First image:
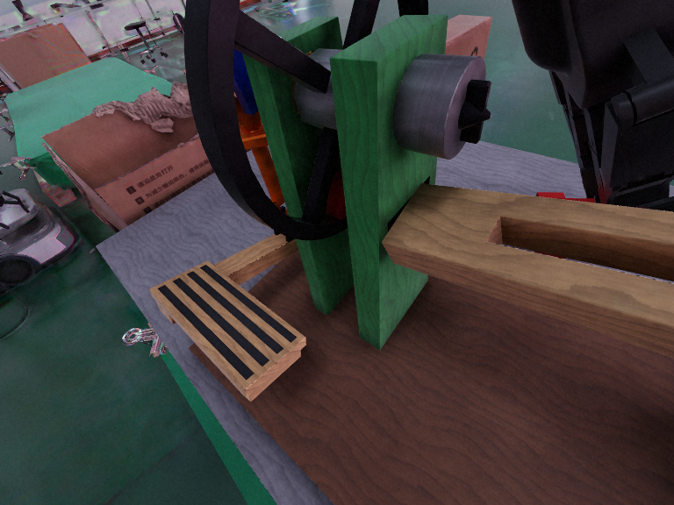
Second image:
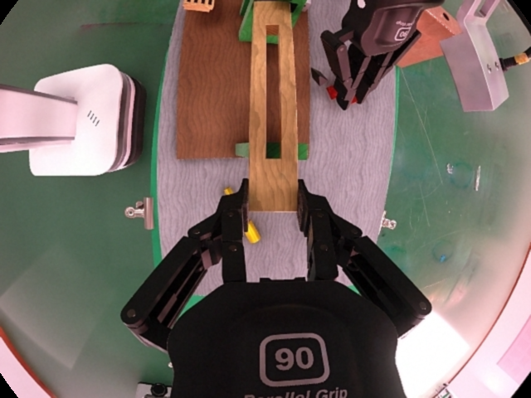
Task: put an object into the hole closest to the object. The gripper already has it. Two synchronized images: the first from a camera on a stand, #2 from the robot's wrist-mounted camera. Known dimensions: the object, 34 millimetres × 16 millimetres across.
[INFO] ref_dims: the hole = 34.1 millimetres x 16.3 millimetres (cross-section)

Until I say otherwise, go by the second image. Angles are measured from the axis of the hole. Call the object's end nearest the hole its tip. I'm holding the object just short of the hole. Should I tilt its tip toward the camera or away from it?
Toward the camera.

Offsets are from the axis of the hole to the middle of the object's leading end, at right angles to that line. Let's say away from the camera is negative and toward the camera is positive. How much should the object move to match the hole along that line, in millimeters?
-1.9 mm

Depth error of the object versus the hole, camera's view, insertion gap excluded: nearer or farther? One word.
nearer

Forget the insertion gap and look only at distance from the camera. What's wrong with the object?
Too close to the camera.

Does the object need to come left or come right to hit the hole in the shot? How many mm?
Right, 6.4 mm

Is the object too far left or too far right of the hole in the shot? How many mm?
Left, 6.4 mm

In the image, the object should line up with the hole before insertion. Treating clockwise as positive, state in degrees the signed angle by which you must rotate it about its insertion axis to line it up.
+12°

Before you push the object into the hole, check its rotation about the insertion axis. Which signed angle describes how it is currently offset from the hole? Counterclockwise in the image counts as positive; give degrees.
+12°

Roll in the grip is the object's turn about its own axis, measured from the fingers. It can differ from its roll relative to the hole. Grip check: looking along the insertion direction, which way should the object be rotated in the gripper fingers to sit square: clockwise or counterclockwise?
Clockwise

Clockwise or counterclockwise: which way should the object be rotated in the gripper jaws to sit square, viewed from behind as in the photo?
Clockwise

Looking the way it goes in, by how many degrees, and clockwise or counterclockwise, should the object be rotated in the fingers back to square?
It should be rotated 2° clockwise back to square.
